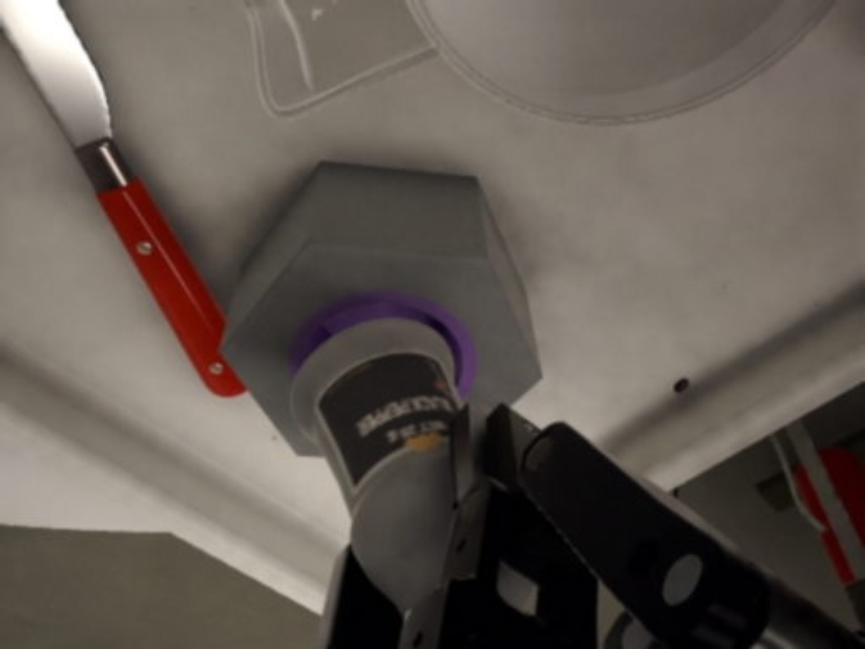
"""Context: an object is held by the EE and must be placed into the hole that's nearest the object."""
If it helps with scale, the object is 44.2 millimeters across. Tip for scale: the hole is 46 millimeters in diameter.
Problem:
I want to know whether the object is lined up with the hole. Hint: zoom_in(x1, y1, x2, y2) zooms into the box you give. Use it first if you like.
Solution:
zoom_in(120, 70, 600, 550)
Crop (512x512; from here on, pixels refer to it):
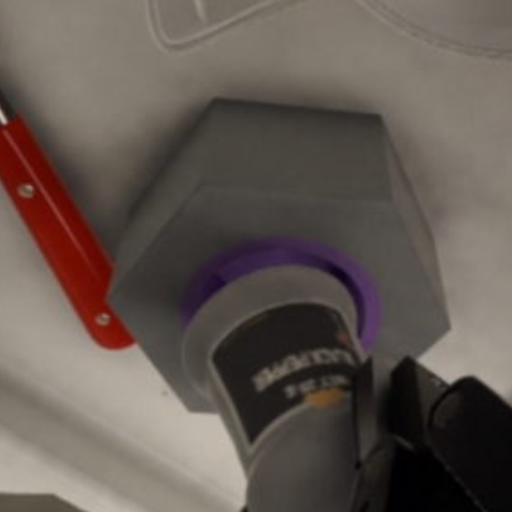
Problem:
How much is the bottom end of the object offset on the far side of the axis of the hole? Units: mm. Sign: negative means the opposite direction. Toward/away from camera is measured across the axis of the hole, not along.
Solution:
-11.5
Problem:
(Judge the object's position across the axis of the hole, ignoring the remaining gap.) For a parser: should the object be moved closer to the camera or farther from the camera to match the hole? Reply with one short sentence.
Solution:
It should be moved farther from the camera.
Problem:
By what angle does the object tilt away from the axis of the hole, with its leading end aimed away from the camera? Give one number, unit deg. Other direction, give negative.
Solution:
-1
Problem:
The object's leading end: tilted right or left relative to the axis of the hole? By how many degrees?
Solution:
Left, 19 degrees
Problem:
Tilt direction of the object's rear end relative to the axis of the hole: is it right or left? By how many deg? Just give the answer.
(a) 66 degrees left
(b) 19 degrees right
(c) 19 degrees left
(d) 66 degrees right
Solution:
b
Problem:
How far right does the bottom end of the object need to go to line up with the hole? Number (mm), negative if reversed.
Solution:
3.0
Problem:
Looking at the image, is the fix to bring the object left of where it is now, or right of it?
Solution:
The fix is to bring it right.
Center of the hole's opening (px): (281, 317)
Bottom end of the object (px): (269, 334)
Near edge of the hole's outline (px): (284, 249)
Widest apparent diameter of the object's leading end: 180 px
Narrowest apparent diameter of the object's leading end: 123 px
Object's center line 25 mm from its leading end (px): (302, 407)
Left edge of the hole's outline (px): (196, 314)
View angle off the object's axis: 47 degrees
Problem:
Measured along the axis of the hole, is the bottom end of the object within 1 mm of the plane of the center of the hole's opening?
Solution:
No
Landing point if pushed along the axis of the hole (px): (271, 284)
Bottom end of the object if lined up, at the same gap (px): (280, 368)
